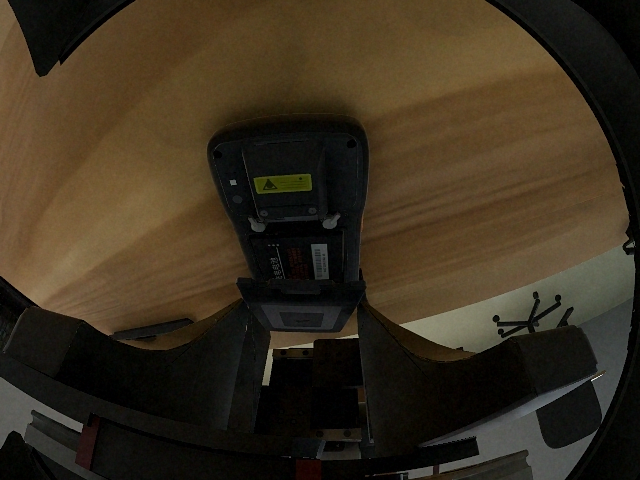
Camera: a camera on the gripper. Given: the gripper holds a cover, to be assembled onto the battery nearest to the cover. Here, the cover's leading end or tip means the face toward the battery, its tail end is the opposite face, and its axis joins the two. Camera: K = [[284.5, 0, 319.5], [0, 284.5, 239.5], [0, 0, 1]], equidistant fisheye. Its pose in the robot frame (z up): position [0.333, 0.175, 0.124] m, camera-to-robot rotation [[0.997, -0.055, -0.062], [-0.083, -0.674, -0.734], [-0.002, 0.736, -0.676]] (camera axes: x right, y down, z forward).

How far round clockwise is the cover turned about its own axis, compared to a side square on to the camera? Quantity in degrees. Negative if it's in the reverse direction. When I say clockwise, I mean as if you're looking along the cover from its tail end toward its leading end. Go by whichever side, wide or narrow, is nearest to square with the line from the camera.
-1.3

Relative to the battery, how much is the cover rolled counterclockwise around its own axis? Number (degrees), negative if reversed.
-5.9

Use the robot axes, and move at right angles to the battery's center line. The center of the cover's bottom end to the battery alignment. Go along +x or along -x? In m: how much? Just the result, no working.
0.000 m

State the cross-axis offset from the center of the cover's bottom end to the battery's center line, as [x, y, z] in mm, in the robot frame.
[-0.4, 2.3, 0.0]

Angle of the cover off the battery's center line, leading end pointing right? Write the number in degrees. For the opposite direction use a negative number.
-0.8

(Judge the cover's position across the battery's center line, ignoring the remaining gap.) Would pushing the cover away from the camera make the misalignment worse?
Yes

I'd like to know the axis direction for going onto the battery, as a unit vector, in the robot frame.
[0.00, 0.00, -1.00]

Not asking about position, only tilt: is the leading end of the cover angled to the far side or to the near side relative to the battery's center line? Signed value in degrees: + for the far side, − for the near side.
-14.0

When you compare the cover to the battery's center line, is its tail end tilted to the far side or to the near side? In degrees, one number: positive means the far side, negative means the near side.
14.0

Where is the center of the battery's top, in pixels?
(302, 278)

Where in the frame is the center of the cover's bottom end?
(302, 306)

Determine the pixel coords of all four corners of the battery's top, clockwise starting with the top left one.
(248, 239), (343, 235), (342, 306), (274, 307)

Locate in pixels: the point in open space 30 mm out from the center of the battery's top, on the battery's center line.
(300, 322)

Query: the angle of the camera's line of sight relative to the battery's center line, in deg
55.2°

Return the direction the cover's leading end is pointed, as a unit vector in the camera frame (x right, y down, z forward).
[0.01, -0.88, 0.48]

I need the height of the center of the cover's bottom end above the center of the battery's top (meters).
0.018 m

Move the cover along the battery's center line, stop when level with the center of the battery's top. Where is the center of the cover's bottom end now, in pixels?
(303, 280)

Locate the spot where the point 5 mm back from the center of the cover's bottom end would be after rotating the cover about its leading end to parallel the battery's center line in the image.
(302, 313)
